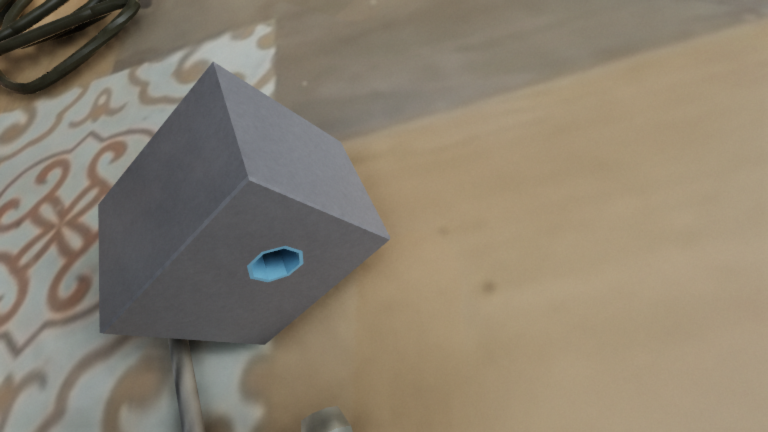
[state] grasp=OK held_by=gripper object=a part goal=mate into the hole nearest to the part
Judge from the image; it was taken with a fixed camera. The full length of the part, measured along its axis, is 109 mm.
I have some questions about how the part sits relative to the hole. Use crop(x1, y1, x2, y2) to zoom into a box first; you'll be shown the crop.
crop(160, 192, 400, 432)
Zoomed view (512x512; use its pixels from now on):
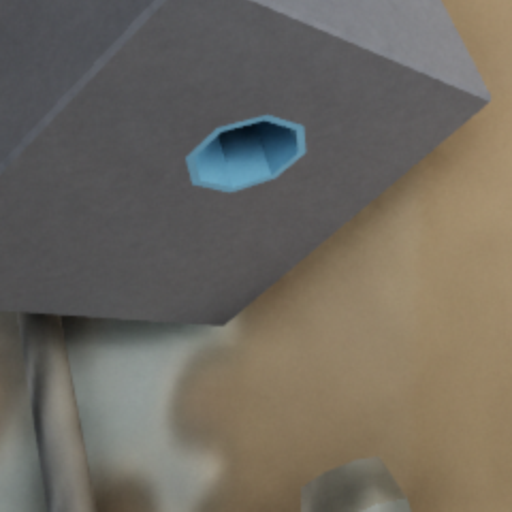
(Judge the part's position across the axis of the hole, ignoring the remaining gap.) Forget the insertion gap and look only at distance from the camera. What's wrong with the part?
Too far from the camera.
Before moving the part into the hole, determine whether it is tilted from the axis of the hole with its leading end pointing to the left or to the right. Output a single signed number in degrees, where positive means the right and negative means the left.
0
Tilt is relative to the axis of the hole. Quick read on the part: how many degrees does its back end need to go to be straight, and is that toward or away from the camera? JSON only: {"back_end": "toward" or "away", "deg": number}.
{"back_end": "toward", "deg": 3}
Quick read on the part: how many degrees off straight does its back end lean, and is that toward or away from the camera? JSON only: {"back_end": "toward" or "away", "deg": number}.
{"back_end": "away", "deg": 3}
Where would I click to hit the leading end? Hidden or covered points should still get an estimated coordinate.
x=340, y=475
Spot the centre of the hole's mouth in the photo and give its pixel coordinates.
x=248, y=155
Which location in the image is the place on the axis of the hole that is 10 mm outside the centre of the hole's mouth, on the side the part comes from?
x=272, y=236
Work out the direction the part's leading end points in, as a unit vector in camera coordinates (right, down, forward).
[-0.38, -0.76, 0.53]
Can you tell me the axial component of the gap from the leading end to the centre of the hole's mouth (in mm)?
30.9 mm
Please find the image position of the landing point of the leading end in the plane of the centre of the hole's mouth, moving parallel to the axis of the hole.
x=258, y=203
